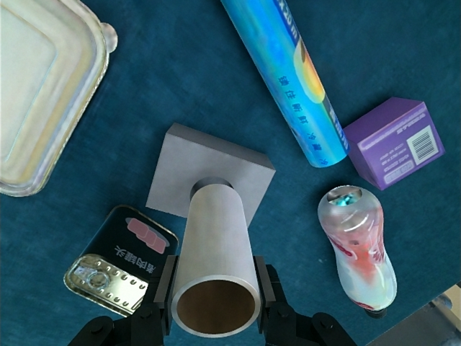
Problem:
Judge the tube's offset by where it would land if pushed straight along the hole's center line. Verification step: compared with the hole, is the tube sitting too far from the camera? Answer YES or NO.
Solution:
NO
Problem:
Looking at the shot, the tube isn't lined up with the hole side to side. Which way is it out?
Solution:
Right
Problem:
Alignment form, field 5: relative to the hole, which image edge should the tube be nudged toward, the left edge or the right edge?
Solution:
Left edge
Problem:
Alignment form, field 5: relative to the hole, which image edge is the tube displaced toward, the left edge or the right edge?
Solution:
Right edge
